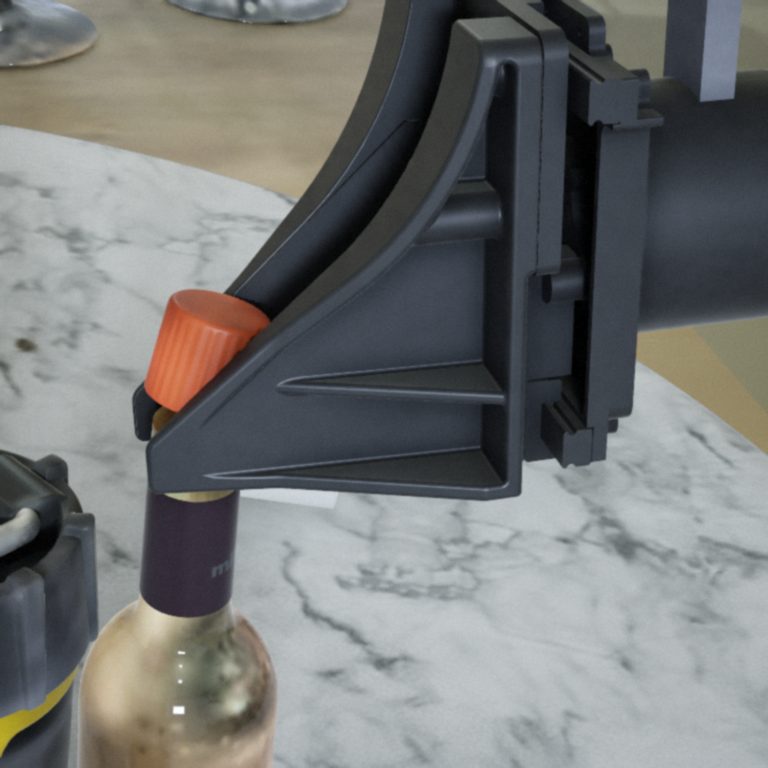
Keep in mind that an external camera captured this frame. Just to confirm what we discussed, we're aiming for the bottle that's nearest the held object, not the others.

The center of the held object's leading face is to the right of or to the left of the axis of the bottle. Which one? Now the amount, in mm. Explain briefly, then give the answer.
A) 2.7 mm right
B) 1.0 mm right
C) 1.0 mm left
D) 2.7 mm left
Bottom at (195, 398), bottle at (198, 422)
Gap along the axis ≈ 5.0 mm
Pushed straight on, it lands at (194, 417)
Its miss has a component of 4.4 px to the left
Scale that way ≈ 4.48 px/mm
Offset = 4.4 / 4.48 = 1.0 mm
Answer: C
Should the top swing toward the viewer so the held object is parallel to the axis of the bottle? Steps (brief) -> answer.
If it were straight, the held object would be seen about 59° from end-on
It's seen about 68° from end-on
Its top leans 68 - 59 = 9° away from the viewer, so its bottom points toward the viewer
Answer: Yes
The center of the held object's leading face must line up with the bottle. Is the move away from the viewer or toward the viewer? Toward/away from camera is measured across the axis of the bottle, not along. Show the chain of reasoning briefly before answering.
Bottom at (195, 398), bottle at (198, 422)
Gap along the axis ≈ 5.0 mm
Pushed straight on, it lands at (194, 417)
Its miss has a component of 4.9 px away from the viewer
Scale that way ≈ 2.36 px/mm
Offset = 4.9 / 2.36 = 2.1 mm
Answer: Toward
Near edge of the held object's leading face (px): (195, 419)
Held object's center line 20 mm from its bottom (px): (219, 316)
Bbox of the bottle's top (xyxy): [152, 398, 244, 447]
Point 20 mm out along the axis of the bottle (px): (204, 344)
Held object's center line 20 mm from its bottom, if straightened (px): (201, 319)
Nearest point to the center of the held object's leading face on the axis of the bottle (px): (199, 403)
